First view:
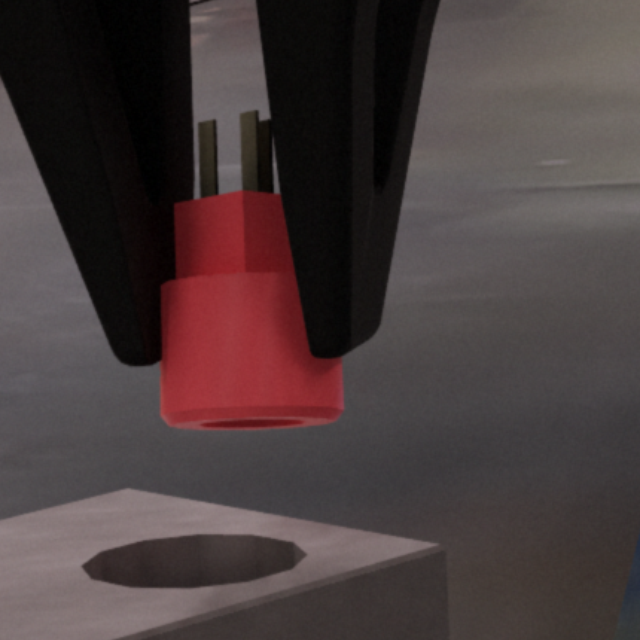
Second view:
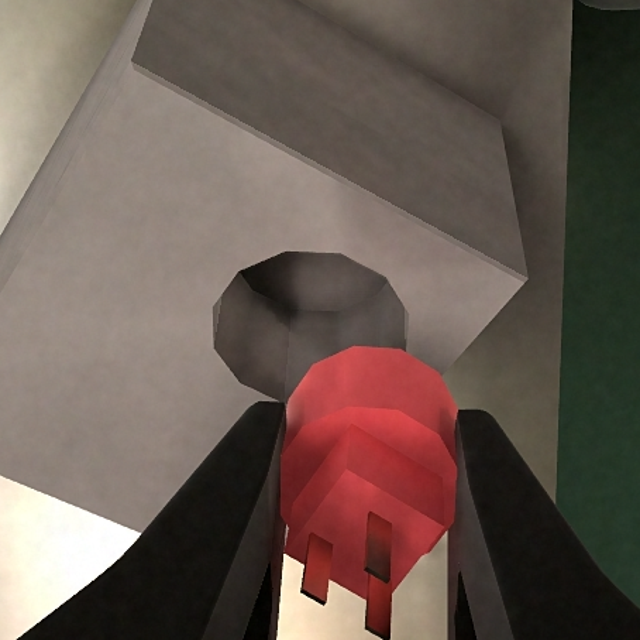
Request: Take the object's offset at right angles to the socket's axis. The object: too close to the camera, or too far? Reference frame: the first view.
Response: Too close

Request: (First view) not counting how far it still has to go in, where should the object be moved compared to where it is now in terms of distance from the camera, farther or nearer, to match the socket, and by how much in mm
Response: farther, 2.2 mm

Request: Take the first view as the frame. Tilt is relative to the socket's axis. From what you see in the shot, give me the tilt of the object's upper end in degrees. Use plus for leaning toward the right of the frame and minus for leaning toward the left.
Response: 2°

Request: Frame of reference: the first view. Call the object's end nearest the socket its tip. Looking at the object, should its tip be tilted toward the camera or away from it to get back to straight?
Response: away

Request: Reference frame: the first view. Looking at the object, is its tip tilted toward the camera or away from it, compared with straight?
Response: toward

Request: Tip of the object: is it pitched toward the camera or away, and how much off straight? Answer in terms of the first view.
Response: Toward, 15°

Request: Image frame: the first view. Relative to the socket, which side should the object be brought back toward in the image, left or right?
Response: Left

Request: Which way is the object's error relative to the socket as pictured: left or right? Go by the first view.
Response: Right
